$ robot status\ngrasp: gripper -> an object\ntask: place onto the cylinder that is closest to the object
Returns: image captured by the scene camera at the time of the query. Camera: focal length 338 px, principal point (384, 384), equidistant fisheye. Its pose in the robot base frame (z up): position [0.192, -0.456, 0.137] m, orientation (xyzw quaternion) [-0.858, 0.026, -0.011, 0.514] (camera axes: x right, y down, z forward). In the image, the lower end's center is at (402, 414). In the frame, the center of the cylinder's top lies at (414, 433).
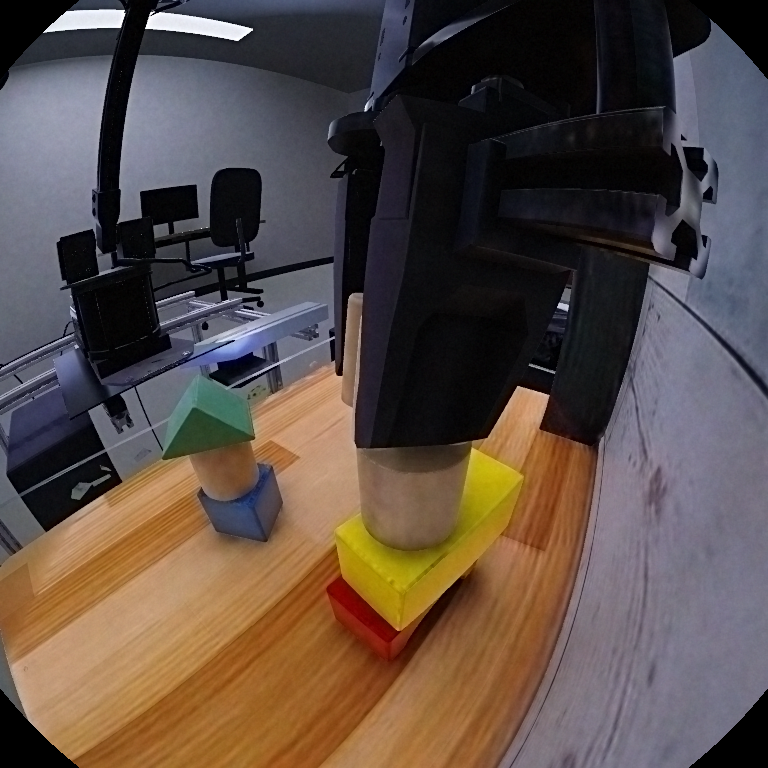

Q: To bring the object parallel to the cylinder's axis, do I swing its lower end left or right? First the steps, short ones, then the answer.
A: Lower end at (402, 414)
10 mm back along its center line: (408, 375)
If it were straight, that would be at (403, 375)
The difference has a component of 5.4 px right
At about 4.65 px/mm, that's 5.4 / 4.65 = 1.2 mm
Its top leans asin(1.2 / 10) = 7° that way, so its lower end points left
=> right
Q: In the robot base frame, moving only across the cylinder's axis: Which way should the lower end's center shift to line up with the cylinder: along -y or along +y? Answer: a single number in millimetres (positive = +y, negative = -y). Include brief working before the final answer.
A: Move right ≈ 2.9 mm, along [0.99, -0.14, 0.00]
Move to the far side ≈ 1.1 mm, along [0.14, 0.99, 0.00]
y: 2.9 × -0.14 + 1.1 × 0.99 = 0.7 mm
=> 0.7
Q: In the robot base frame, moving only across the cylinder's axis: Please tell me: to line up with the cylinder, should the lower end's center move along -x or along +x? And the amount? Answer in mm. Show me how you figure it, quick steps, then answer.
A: Move right ≈ 2.9 mm, along [0.99, -0.14, 0.00]
Move to the far side ≈ 1.1 mm, along [0.14, 0.99, 0.00]
x: 2.9 × 0.99 + 1.1 × 0.14 = 3.0 mm
=> +x, 3.0 mm
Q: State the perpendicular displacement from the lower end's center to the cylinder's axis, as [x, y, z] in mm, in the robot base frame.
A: [3.0, 0.7, 0.0]
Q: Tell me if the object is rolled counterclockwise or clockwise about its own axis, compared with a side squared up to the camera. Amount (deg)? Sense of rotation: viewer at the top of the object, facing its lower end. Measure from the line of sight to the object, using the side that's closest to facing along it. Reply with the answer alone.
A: counterclockwise, 21°
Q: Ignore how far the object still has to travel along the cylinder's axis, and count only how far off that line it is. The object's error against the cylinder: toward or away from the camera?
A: Toward
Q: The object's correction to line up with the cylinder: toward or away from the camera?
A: Away
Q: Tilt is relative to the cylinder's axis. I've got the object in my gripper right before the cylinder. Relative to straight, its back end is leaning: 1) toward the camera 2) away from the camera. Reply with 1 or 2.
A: 2
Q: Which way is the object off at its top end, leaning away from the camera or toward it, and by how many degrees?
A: Away from the camera, 3°
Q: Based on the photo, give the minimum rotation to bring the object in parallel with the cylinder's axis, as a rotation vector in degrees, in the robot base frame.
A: [2, -7, 0]
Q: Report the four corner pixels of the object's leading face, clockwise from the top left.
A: (338, 389), (435, 388), (478, 443), (355, 452)
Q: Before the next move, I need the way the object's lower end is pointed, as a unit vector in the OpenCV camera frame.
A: [-0.11, 0.90, 0.43]
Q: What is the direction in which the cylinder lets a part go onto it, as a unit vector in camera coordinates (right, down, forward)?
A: [0.01, 0.88, 0.47]
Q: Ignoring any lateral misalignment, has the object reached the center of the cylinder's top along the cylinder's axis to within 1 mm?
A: no
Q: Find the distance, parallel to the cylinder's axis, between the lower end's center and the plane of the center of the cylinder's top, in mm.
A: 5.9 mm
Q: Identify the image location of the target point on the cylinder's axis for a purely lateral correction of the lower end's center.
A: (415, 412)
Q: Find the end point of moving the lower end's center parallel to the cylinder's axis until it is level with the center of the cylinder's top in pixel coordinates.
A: (402, 435)
